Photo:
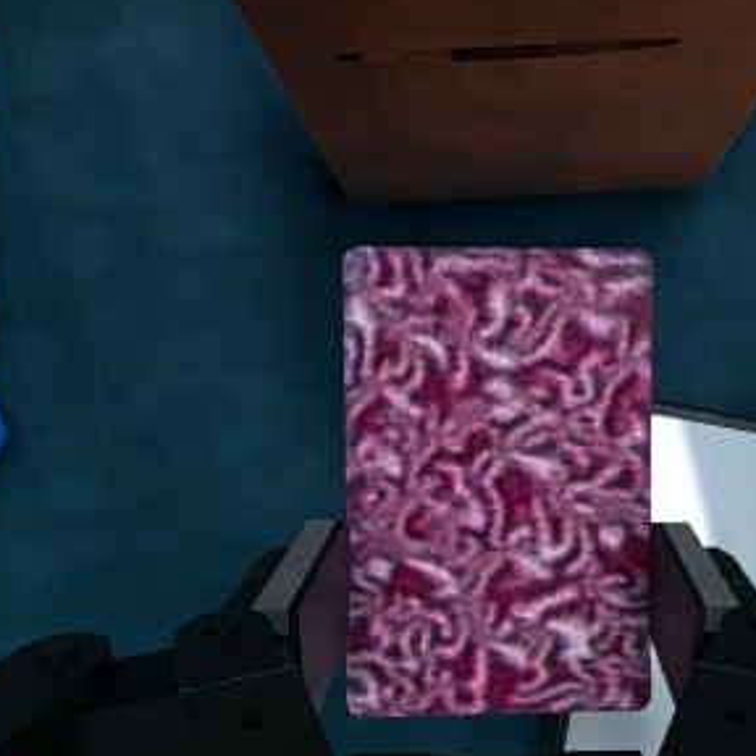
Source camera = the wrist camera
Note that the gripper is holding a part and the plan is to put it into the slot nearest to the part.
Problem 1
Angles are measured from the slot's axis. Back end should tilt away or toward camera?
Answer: toward
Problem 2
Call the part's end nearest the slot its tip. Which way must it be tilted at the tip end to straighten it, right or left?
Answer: left
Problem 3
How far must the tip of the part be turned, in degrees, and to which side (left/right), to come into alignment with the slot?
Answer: 4 degrees, left
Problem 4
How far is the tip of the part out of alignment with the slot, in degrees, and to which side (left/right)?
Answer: 4 degrees, right
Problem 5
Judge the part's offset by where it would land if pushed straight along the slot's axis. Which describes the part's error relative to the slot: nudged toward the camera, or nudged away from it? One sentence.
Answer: It's nudged away from the camera.
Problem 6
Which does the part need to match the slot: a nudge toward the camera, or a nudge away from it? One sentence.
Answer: It needs a nudge toward the camera.
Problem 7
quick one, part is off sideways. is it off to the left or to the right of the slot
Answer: to the left
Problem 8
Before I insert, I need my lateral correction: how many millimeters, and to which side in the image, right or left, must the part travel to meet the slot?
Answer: 4.2 mm, right
